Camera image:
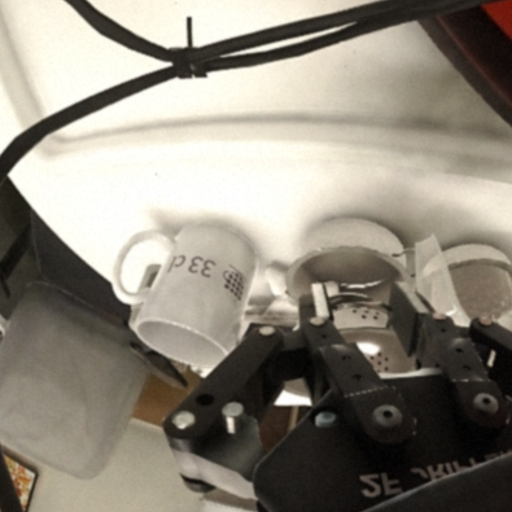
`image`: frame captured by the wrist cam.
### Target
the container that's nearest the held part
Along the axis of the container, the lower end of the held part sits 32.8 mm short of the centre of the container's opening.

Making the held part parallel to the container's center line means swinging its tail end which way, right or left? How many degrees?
left, 10.8°
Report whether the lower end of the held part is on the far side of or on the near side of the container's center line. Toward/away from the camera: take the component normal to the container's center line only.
near side
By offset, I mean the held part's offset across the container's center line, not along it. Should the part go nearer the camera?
No
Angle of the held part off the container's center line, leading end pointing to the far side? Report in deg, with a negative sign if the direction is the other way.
+3.3
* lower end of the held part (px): (340, 318)
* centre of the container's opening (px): (348, 290)
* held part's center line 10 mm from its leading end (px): (342, 330)
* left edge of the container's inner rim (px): (291, 285)
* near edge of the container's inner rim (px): (352, 251)
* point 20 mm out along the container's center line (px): (346, 312)
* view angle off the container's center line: 54.5°
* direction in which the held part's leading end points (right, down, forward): [0.00, -0.74, 0.67]
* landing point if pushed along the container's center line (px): (344, 280)
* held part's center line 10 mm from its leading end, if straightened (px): (339, 330)
